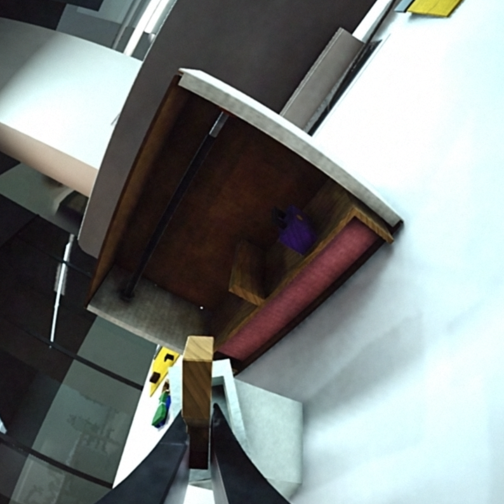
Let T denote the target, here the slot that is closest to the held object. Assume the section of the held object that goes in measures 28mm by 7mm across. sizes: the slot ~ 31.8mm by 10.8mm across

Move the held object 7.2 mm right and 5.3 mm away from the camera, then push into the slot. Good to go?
No. Tilt the held object's rear end 5.0 degrees away from the camera, pivoting on its leading end. Roll it 11.6 degrees counterclockwise, as seen from its rear end. Then make that move, and push it straight in.
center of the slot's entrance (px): x=218, y=407
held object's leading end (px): x=202, y=410
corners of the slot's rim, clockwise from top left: x=201, y=378, x=223, y=375, x=236, y=437, x=212, y=441
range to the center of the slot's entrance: 14.3 cm
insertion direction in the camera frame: [0.00, 0.68, 0.73]
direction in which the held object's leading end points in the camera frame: [-0.02, 0.62, 0.79]
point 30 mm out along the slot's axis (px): x=219, y=385
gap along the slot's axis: 13.8 mm
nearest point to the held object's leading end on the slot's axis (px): x=218, y=398
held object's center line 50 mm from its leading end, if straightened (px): x=195, y=361
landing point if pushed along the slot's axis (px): x=203, y=418
